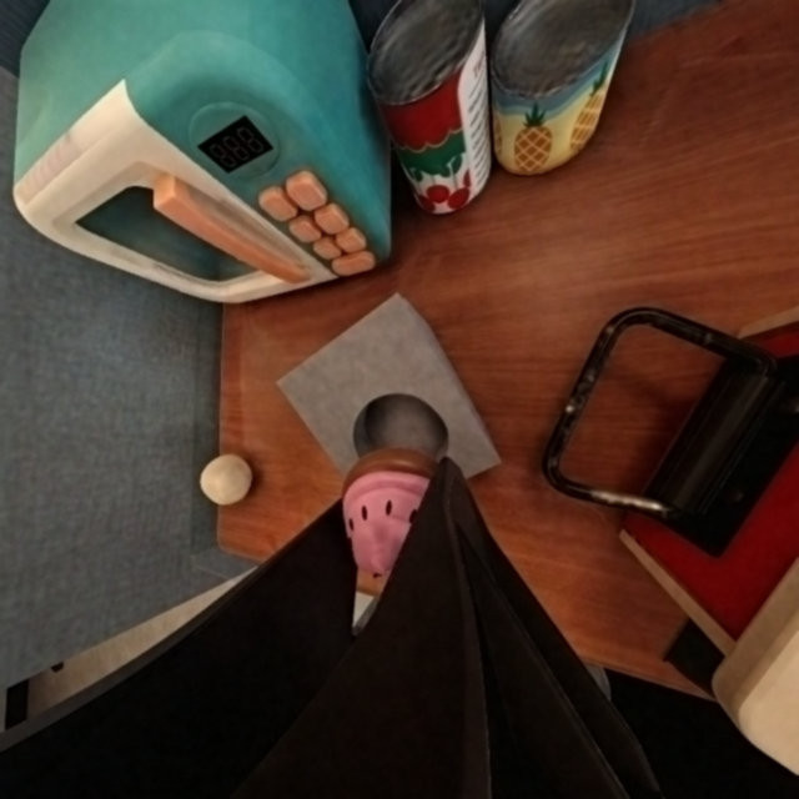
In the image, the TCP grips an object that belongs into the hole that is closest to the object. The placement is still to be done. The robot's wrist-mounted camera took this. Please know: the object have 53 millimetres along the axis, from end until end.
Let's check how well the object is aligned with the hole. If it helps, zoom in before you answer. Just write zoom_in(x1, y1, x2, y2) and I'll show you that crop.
zoom_in(250, 360, 550, 660)
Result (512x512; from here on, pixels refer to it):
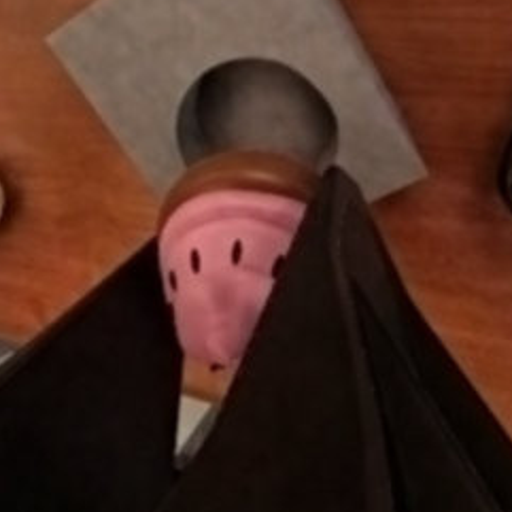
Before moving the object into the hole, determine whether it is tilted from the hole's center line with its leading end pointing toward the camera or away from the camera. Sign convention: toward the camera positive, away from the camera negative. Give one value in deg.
+9
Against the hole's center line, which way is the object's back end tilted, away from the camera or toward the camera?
away
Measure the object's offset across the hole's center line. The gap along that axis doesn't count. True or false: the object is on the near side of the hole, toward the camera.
False
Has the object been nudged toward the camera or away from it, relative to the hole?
Away from it
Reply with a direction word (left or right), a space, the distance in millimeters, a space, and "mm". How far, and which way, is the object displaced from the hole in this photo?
right 9 mm
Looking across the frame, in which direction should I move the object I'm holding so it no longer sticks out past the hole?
To the left.
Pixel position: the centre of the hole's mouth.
(254, 138)
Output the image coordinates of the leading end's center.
(271, 183)
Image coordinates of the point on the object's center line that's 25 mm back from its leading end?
(256, 247)
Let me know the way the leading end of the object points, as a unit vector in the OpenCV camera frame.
[0.18, -0.39, 0.90]
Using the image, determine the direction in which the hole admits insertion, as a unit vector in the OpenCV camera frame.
[0.16, -0.25, 0.96]
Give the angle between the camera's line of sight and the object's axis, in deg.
39°
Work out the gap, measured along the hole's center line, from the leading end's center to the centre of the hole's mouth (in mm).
13 mm
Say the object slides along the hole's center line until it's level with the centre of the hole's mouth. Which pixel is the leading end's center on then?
(276, 162)
